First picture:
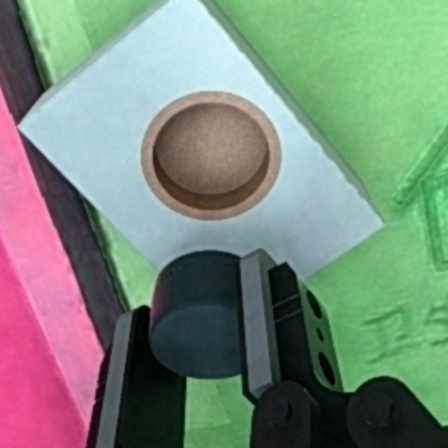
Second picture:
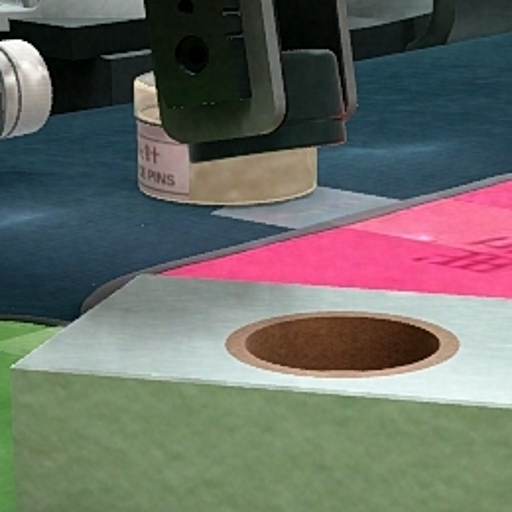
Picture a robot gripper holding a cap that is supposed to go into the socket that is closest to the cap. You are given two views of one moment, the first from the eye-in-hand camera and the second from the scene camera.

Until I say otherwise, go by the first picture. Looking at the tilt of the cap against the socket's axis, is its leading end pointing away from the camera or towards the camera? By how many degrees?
towards, 14°
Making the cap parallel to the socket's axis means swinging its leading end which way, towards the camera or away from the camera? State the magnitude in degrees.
away, 14°
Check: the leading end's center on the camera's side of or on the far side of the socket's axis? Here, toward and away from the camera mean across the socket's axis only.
far side
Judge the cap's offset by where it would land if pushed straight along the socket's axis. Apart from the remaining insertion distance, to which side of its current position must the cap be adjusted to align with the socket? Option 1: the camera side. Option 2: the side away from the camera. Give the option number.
1
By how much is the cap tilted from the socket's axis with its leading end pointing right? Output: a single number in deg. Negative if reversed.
1
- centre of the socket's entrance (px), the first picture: (211, 157)
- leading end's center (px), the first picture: (210, 288)
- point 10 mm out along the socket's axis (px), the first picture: (211, 172)
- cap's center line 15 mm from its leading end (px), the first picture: (209, 337)
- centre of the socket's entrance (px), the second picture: (342, 342)
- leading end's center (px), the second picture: (268, 155)
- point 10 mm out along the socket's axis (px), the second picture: (342, 288)
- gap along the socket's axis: 30.3 mm
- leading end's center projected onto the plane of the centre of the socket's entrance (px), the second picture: (269, 313)
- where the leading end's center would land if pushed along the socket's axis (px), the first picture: (209, 227)
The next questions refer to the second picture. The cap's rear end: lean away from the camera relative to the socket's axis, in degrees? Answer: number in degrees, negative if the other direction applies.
12
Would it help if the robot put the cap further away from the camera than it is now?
No
